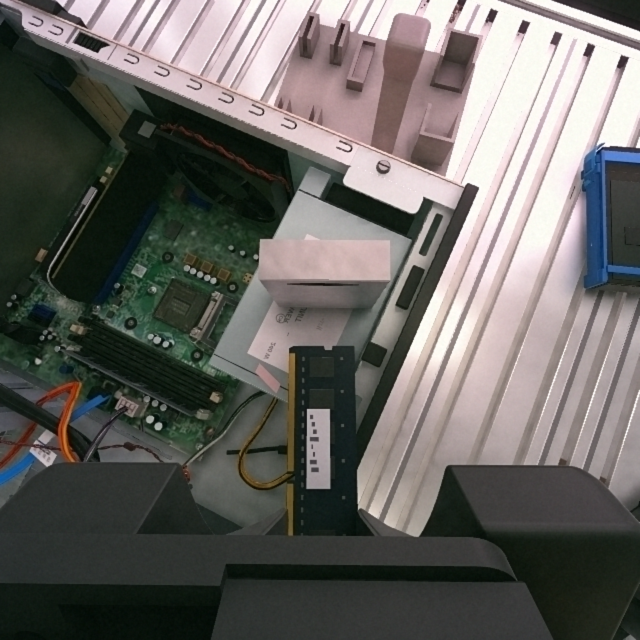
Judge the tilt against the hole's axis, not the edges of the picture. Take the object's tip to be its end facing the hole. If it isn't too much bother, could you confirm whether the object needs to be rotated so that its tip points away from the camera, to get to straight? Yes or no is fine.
No
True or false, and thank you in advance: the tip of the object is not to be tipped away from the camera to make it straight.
True
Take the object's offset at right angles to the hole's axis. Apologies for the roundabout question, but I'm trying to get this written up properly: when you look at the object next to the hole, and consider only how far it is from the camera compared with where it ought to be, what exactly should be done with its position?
Move it closer to the camera
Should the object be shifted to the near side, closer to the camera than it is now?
Yes
